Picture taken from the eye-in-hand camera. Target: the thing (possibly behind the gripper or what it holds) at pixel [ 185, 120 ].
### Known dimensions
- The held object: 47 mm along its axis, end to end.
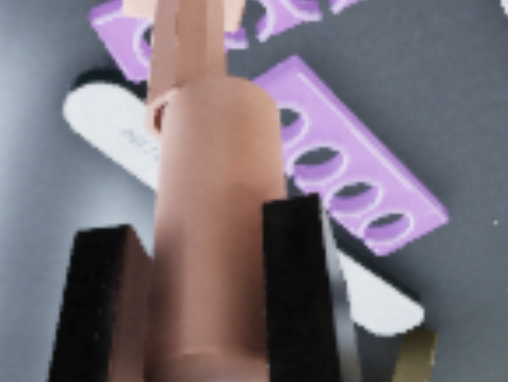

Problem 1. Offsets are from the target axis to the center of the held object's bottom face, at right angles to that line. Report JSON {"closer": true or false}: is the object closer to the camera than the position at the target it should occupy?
{"closer": true}
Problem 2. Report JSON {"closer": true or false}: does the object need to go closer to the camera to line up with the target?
{"closer": false}
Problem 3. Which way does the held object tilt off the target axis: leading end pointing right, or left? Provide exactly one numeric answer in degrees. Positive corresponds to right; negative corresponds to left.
+1
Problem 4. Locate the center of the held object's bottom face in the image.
x=221, y=121
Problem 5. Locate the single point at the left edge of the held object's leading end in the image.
x=162, y=120
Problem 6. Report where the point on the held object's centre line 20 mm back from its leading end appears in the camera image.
x=221, y=217
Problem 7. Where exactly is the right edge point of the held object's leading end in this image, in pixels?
x=280, y=121
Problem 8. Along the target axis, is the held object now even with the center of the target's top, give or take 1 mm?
No
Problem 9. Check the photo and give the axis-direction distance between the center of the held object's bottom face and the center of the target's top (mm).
4.2
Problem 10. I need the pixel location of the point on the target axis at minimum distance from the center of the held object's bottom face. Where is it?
x=185, y=138
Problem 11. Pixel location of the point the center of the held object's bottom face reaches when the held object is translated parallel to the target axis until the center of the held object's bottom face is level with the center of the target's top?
x=221, y=103
